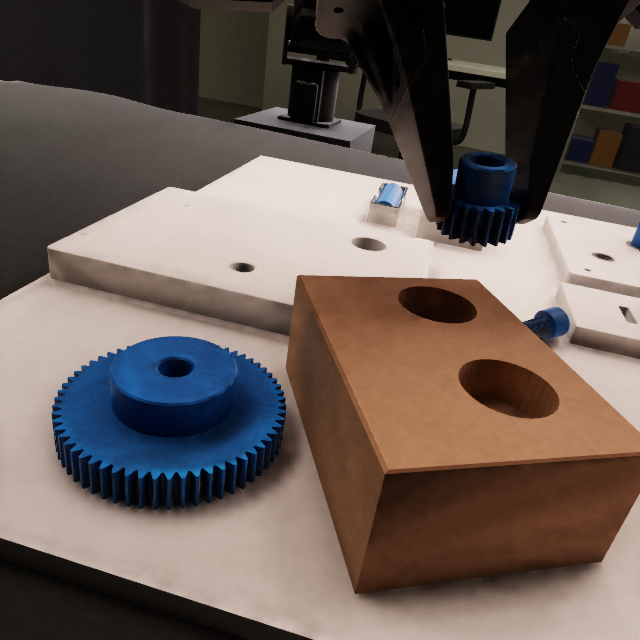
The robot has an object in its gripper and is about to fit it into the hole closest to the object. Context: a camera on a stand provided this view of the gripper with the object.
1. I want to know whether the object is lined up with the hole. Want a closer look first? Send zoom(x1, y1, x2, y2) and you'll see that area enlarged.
zoom(320, 110, 560, 350)
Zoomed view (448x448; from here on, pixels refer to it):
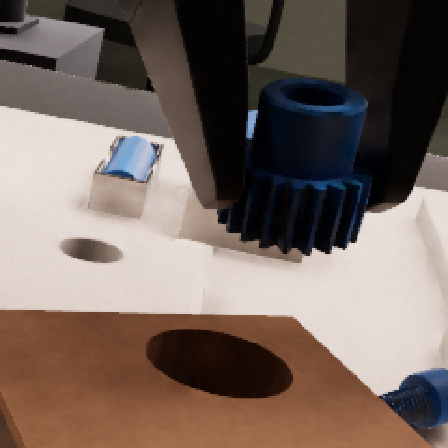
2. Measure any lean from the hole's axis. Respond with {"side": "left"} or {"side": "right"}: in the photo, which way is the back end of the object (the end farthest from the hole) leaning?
{"side": "left"}
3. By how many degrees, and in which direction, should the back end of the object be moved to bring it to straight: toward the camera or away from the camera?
8°, away from the camera
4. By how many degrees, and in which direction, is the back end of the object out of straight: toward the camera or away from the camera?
8°, toward the camera
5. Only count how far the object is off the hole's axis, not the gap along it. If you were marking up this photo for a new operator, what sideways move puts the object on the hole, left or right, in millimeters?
Left, 4.7 mm
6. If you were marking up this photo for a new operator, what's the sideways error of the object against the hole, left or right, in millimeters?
Right, 4.7 mm
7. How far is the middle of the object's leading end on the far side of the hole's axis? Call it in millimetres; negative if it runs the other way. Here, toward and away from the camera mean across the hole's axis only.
+4.7
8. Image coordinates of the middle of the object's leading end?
(286, 222)
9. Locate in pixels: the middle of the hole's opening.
(218, 361)
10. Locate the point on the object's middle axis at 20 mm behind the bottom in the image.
(313, 98)
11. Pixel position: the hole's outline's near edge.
(209, 393)
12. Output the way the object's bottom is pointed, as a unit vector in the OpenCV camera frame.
[-0.04, 0.82, 0.57]
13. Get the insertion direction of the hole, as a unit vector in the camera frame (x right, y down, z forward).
[-0.13, 0.87, 0.47]
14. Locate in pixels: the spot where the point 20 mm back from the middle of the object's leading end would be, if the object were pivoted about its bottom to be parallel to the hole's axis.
(322, 94)
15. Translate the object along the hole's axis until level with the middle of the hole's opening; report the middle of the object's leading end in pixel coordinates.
(249, 357)
